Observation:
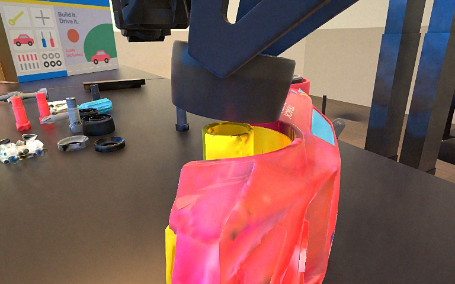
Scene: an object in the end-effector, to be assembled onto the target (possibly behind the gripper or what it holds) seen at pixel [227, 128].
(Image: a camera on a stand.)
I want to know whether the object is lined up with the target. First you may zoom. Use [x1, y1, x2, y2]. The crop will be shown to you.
[140, 20, 320, 200]
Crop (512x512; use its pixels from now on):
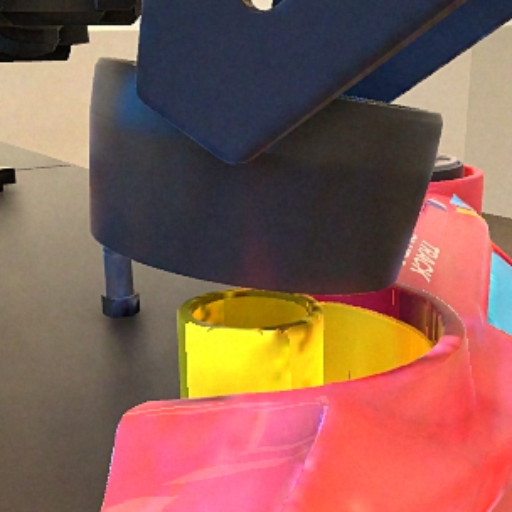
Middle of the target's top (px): x=250, y=307
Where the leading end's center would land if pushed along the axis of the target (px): x=245, y=289
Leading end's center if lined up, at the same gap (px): x=249, y=265

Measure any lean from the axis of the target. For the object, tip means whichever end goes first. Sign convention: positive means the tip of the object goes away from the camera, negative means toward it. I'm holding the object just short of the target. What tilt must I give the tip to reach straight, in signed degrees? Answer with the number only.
2

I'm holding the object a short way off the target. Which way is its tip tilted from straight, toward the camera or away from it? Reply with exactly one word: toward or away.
toward
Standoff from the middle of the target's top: 5.9 mm
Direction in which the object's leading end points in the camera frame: [-0.16, 0.94, 0.32]
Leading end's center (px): x=245, y=250

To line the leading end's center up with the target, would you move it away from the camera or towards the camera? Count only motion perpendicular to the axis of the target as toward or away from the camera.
Towards

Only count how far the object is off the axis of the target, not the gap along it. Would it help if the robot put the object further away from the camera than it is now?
No

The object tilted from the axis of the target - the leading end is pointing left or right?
Left

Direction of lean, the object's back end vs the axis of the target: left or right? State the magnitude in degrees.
Right, 10°
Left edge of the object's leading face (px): x=91, y=226
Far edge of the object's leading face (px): x=244, y=222
